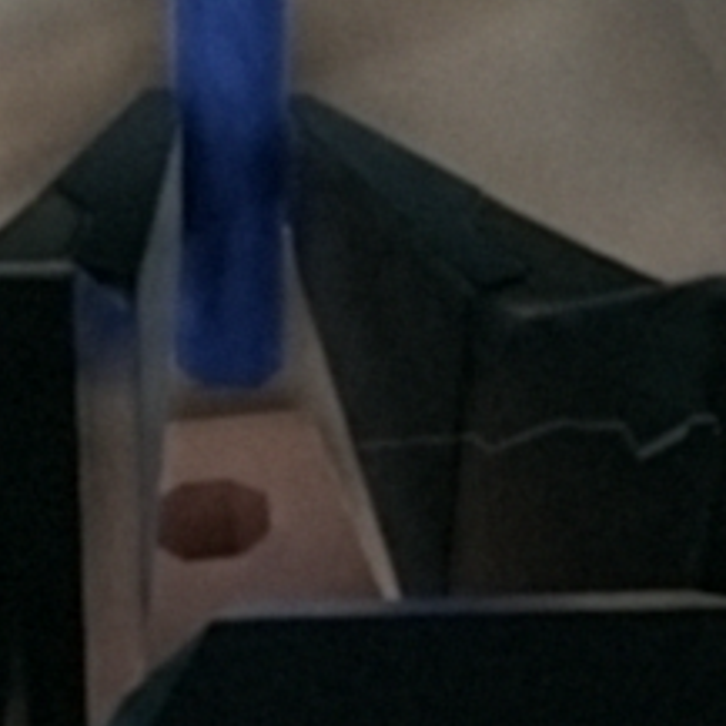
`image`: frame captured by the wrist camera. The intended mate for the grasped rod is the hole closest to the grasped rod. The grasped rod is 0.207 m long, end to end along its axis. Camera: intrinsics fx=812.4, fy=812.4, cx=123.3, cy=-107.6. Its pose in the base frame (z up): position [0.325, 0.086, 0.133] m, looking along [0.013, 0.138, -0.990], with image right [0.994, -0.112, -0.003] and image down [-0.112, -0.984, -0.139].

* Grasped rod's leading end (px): (227, 354)
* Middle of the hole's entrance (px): (209, 516)
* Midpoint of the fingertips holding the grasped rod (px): (222, 134)
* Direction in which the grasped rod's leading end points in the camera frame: [0.01, 1.00, 0.06]
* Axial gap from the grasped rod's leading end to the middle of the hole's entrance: 17 mm
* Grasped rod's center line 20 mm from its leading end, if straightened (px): (207, 195)
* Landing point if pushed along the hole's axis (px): (244, 497)
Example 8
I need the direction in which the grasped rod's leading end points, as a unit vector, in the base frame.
[-0.10, -0.97, -0.20]
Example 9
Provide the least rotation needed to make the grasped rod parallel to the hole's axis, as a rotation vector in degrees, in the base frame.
[-12, 0, 6]
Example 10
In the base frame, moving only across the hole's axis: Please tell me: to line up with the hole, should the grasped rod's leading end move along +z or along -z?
+z
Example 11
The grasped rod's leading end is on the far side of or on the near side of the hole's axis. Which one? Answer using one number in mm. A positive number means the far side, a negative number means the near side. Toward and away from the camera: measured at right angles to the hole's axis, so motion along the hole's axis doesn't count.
3
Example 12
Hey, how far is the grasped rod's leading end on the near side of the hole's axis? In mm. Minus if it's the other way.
-3
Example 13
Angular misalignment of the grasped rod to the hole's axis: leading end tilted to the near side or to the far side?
Far side
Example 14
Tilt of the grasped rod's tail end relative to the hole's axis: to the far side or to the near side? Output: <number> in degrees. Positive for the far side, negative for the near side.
-11
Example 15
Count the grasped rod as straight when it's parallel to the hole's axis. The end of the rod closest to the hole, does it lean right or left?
It leans left.
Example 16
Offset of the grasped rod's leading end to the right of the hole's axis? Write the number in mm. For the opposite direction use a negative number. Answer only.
5
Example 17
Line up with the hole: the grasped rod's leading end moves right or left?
Left
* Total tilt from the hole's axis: 13°
